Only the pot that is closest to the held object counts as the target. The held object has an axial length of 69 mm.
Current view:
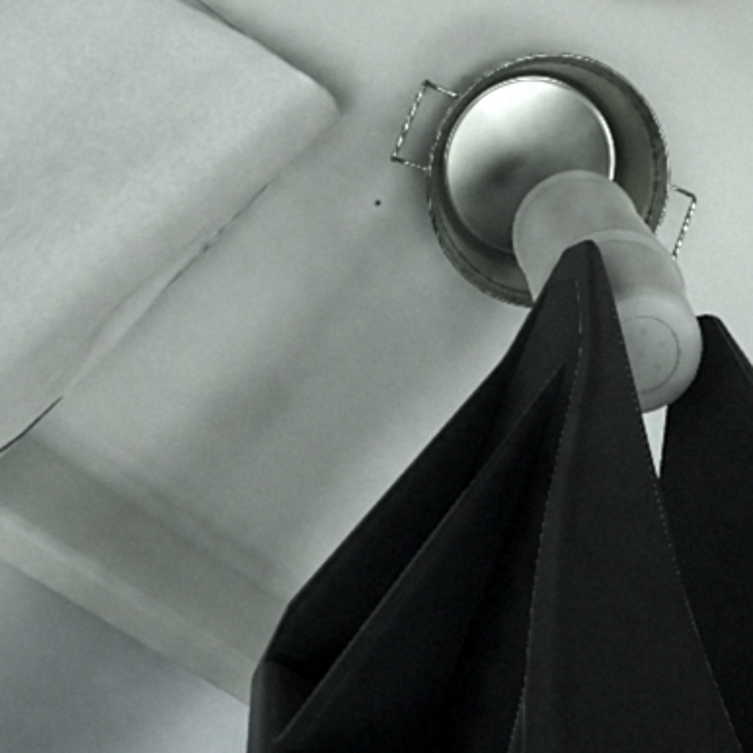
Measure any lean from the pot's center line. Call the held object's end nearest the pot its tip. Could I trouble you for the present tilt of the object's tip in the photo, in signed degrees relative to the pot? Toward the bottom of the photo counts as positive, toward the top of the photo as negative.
-5°

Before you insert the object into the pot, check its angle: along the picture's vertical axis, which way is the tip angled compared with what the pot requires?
Up

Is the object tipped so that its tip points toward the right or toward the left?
Its tip points toward the right.

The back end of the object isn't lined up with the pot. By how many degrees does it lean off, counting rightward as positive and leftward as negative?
-9°

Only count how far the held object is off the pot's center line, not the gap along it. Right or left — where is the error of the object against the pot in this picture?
Right

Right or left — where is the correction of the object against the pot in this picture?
Left

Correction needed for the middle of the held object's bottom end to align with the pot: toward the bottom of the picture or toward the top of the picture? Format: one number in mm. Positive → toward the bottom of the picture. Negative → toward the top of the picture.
-16.1

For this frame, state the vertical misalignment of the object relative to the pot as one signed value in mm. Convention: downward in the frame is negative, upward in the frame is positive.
-16.1 mm
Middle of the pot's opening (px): (557, 179)
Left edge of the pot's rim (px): (430, 185)
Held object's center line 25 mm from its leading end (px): (592, 263)
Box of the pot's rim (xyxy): [431, 56, 666, 304]
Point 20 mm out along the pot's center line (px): (574, 189)
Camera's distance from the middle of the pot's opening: 18.7 cm
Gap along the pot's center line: 16.1 mm
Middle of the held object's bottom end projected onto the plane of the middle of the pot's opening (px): (561, 221)
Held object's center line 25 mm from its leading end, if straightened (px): (604, 255)
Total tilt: 10°
